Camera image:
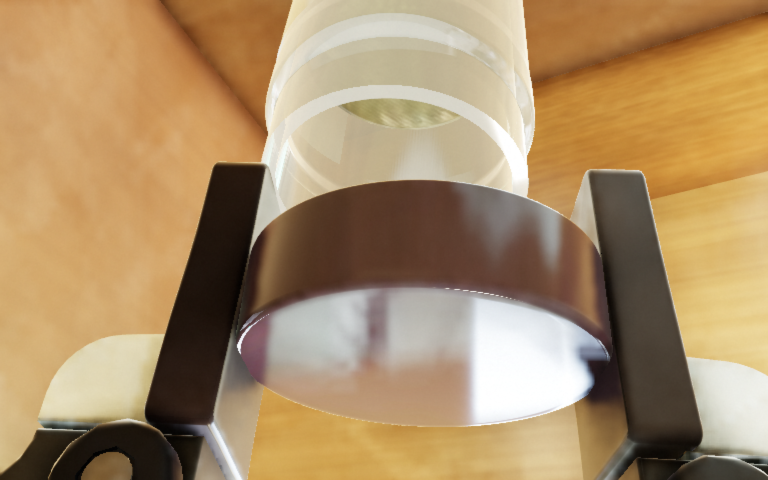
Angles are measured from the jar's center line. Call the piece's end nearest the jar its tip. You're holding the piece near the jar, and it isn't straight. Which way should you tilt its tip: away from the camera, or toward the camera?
away

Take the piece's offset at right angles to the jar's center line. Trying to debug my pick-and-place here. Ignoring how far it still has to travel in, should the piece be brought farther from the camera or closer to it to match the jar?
Farther

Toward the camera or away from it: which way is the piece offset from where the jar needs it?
Toward

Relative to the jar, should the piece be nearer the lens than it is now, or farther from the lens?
Farther

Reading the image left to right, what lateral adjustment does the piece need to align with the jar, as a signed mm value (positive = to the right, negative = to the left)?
-4.7 mm
